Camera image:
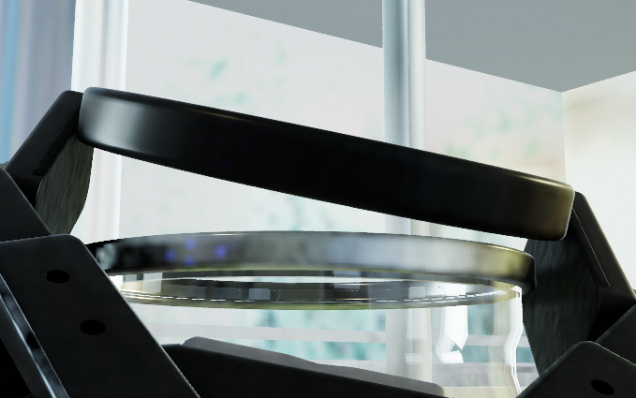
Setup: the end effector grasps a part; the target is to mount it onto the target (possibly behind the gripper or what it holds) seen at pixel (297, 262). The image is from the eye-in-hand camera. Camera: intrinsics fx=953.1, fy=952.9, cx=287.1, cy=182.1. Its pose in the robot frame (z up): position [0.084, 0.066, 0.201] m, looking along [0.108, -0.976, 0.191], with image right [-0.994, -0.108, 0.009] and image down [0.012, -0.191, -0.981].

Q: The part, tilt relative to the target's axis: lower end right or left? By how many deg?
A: 11° left
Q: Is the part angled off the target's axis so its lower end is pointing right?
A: no
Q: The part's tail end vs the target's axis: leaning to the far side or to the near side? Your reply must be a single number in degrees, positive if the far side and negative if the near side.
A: -13
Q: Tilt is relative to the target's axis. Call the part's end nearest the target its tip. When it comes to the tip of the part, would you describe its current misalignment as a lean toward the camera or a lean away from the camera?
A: Away
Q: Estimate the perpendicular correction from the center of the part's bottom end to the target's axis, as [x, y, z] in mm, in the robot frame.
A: [3.2, 1.8, 0.0]
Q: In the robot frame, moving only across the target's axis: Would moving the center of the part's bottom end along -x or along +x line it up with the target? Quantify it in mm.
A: 3 mm +x
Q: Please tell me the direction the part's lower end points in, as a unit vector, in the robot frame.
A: [0.22, -0.20, -0.96]
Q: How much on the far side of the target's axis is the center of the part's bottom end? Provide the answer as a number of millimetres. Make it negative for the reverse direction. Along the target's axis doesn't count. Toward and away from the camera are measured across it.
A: 2
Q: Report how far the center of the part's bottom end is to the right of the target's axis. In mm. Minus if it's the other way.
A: 3
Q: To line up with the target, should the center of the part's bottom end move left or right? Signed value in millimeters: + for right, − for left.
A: -3
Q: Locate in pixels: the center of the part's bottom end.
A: x=317, y=188
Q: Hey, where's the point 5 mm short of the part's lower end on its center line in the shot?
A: x=323, y=159
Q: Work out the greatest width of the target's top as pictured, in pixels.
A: 474
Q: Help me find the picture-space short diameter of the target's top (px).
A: 54
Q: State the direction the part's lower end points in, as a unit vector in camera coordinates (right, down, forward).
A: [-0.20, 0.98, 0.04]
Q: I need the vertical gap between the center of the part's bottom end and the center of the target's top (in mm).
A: 13
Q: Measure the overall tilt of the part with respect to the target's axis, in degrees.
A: 17
